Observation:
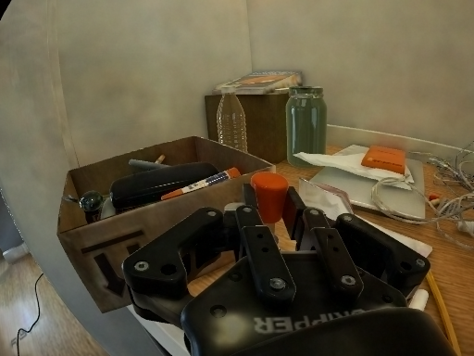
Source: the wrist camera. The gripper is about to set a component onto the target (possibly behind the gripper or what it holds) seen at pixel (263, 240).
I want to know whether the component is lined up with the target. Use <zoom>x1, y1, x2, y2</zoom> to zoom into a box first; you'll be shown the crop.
<zoom>200, 180, 320, 300</zoom>
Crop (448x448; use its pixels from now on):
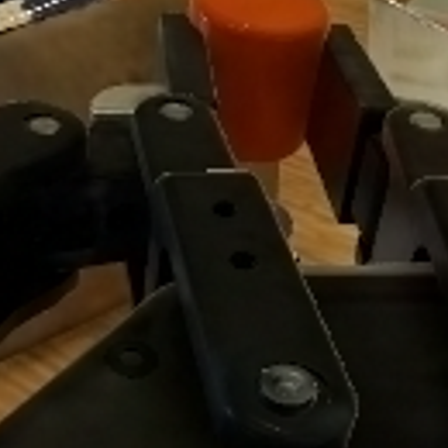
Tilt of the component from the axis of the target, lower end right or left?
left
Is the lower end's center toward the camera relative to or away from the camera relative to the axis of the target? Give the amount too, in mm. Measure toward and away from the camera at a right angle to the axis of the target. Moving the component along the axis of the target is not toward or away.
away, 12.1 mm
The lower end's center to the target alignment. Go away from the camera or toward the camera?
toward
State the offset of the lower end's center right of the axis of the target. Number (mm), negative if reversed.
0.8
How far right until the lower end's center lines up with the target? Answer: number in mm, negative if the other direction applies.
-0.8
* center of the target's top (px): (238, 225)
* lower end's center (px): (240, 123)
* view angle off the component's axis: 56°
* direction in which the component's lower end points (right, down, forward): [-0.09, 0.89, 0.45]
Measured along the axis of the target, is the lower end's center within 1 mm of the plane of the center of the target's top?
no
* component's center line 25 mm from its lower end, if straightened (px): (236, 9)
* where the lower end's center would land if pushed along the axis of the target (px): (241, 188)
